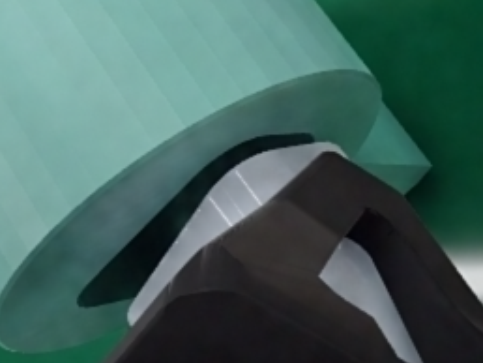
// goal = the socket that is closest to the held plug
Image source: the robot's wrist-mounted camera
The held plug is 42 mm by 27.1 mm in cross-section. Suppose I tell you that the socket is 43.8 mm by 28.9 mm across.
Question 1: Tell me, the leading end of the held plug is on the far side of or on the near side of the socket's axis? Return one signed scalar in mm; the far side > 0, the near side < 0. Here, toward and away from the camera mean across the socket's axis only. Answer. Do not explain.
-0.5
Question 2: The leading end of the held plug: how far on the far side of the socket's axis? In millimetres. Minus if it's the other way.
-0.5
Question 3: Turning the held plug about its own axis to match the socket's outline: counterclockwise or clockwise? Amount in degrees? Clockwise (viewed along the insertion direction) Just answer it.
clockwise, 11°
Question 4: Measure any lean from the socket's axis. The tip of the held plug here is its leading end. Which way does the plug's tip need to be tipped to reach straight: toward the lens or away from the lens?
Toward the lens, by 6°.
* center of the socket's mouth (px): (196, 222)
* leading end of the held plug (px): (230, 233)
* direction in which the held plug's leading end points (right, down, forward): [-0.52, -0.70, 0.48]
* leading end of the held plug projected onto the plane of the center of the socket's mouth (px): (213, 209)
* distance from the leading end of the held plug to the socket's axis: 3.4 mm
